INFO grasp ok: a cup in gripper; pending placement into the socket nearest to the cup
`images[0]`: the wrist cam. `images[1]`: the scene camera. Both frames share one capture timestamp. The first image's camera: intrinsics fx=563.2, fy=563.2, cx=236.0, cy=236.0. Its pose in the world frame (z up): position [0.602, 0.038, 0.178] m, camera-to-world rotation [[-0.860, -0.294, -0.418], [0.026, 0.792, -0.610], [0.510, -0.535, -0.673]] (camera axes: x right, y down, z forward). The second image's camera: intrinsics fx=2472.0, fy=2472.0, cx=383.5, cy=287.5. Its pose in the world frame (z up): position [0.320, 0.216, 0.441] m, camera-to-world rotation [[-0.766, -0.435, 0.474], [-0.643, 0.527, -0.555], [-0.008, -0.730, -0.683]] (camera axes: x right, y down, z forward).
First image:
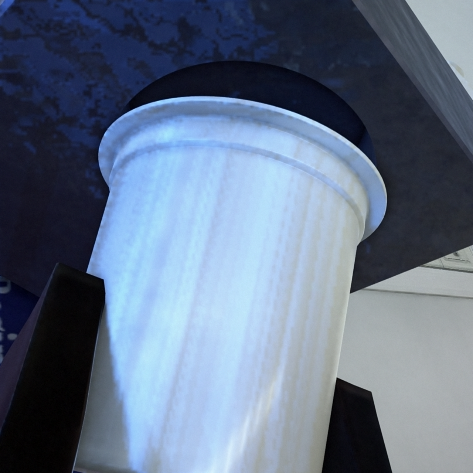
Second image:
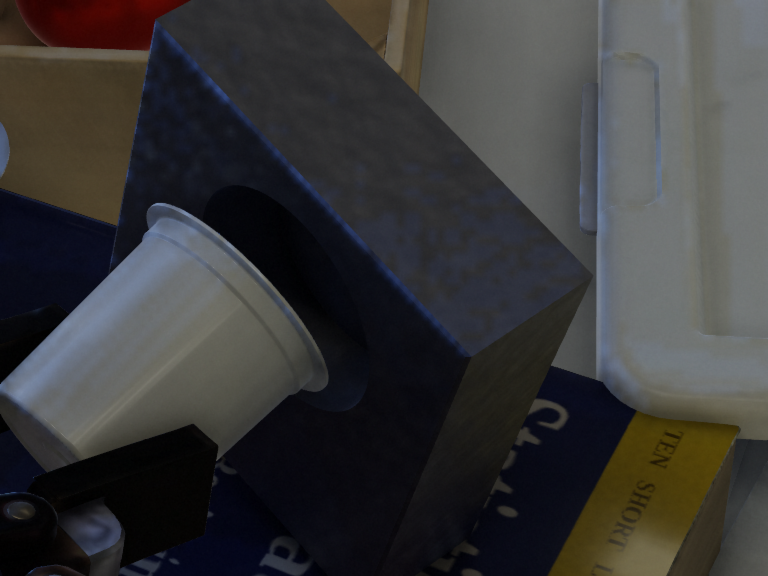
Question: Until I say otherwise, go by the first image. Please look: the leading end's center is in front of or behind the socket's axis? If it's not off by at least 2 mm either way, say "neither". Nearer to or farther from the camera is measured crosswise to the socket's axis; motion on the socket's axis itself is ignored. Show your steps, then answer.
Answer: The first image: leading end at (239, 192), socket at (239, 179)
The second image: leading end at (238, 296), socket at (283, 300)
Let g be the gap along the axis, d the offset away from the first image's camera, and s the offset to the right in the first image
s ≈ 0.3 mm
In the first image it looks 2.1 mm out along the axis: 0.68 g + 0.73 d = 2.1
In the second image it looks -5.0 mm across the axis (down is positive): 0.91 d + 0.41 s = -5.0
Solving: g = 9.1 mm, d = -5.6 mm
So: in front
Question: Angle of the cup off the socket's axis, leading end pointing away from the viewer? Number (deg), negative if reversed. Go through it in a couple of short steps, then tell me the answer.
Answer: If it were straight, the cup would be seen about 44° from end-on
It's seen about 60° from end-on
Its rear end leans 60 - 44 = 16° away from the viewer, so its leading end points toward the viewer
So: -16
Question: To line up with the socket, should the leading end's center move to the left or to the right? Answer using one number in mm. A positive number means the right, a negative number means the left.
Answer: -0.3
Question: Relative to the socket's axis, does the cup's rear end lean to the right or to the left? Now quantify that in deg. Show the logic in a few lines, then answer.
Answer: Leading end at (239, 192)
30 mm back along its center line: (199, 367)
If it were straight, that would be at (220, 349)
The difference has a component of 19.9 px to the left
At about 7.18 px/mm, that's 19.9 / 7.18 = 2.8 mm
Its rear end leans asin(2.8 / 30) = 5° that way, so its leading end points to the right
So: 5° left
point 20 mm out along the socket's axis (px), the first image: (229, 262)
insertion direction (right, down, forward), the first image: [0.09, -0.75, 0.66]
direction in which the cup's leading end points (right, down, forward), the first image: [0.20, -0.88, 0.43]
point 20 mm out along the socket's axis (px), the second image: (203, 349)
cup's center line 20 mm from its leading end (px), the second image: (163, 368)
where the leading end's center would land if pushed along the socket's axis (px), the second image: (274, 274)
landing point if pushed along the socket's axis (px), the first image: (243, 156)
